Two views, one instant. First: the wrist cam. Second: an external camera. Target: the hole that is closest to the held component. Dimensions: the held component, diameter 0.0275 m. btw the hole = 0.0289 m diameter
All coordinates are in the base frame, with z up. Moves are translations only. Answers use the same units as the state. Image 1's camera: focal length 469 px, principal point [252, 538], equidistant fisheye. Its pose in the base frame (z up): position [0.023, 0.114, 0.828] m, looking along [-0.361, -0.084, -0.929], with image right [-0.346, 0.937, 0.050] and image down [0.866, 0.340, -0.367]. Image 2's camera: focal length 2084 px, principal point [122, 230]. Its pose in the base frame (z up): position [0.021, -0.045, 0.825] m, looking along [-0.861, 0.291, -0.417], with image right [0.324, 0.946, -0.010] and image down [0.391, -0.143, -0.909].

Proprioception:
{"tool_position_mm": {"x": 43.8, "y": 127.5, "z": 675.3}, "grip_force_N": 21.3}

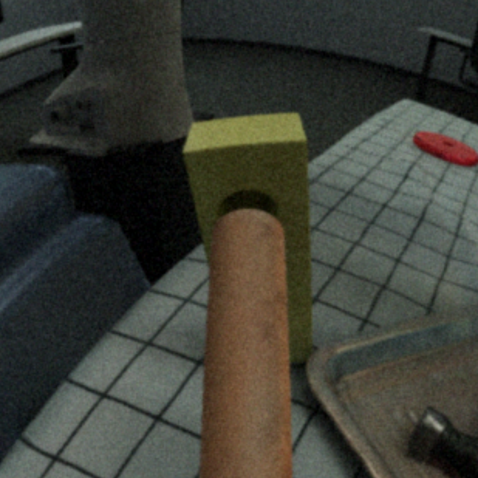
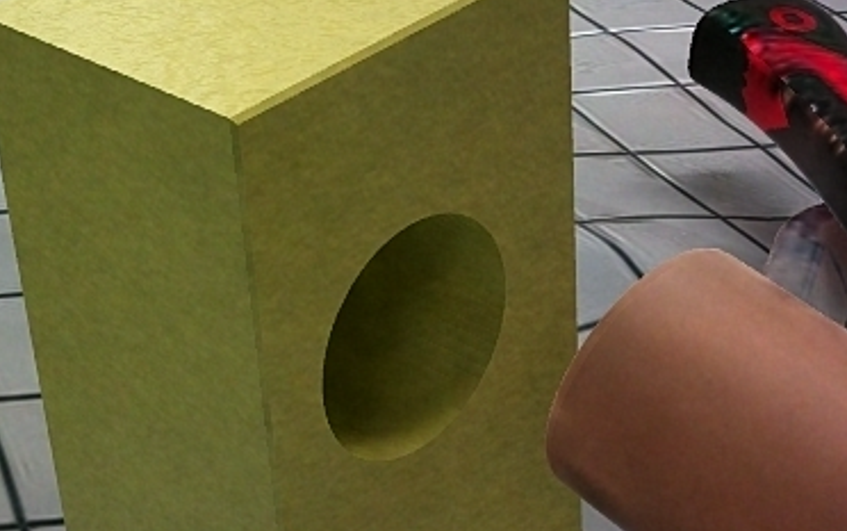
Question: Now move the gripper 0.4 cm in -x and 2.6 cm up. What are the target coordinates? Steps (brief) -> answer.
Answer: Now at {"x": 43.8, "y": 127.5, "z": 675.3}
Move by {"x": -4.0, "y": 0.0, "z": 26.0}
x: 43.8 - 4.0 = 39.8
y: 127.5 + 0.0 = 127.5
z: 675.3 + 26.0 = 701.3
=> {"x": 39.8, "y": 127.5, "z": 701.3}
